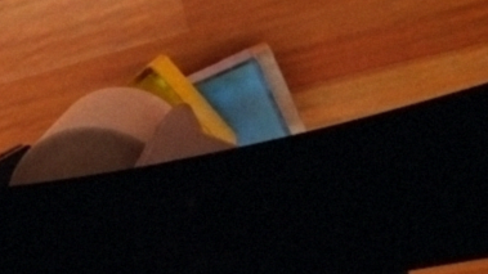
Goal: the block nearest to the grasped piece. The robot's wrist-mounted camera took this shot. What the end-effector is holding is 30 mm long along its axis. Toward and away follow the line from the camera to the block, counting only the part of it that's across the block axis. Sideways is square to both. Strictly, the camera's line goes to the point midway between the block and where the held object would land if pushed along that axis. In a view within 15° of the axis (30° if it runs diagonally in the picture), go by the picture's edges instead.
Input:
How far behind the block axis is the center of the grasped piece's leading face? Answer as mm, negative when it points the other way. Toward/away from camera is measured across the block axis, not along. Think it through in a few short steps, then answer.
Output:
Leading end at [123, 157], block at [142, 157]
Gap along the axis ≈ 13.4 mm
Pushed straight on, it lands at [133, 141]
Its miss has a component of 8.4 px toward the viewer
Scale that way ≈ 4.35 px/mm
Offset = 8.4 / 4.35 = 1.9 mm
=> -1.9

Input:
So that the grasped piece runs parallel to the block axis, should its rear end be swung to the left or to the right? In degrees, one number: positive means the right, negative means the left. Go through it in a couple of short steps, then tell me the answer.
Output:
Leading end at [123, 157]
10 mm back along its center line: [114, 174]
If it were straight, that would be at [113, 170]
The difference has a component of 2.6 px to the right
At about 5.45 px/mm, that's 2.6 / 5.45 = 0.5 mm
Its rear end leans asin(0.5 / 10) = 3° that way, so its leading end points to the left
=> -3

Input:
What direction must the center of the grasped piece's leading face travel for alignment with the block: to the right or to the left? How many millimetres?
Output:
Right, 3.5 mm

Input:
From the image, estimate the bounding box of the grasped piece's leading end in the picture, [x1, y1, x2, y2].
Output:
[52, 86, 196, 224]
